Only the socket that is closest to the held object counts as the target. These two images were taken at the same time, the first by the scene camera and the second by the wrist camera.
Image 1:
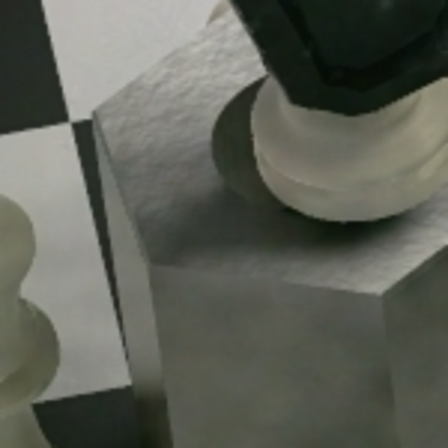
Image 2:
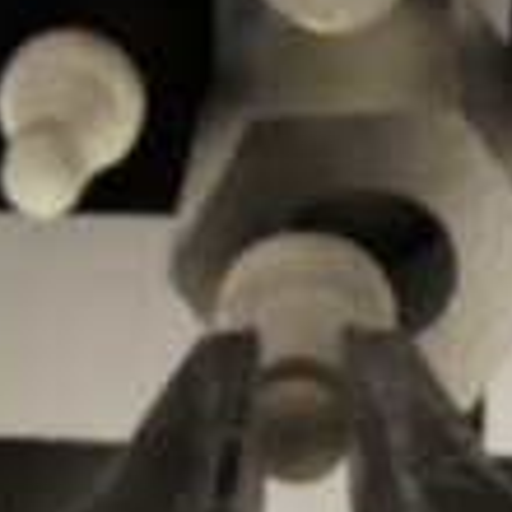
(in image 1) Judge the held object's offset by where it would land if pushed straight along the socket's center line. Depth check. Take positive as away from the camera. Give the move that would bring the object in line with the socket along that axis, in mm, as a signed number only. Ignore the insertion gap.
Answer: +4.9
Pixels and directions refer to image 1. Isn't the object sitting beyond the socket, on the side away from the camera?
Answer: No
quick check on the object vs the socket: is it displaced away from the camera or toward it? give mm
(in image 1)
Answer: toward the camera, 4.9 mm
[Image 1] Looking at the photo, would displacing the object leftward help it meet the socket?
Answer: Yes
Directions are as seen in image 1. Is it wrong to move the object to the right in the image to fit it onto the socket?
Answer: Yes
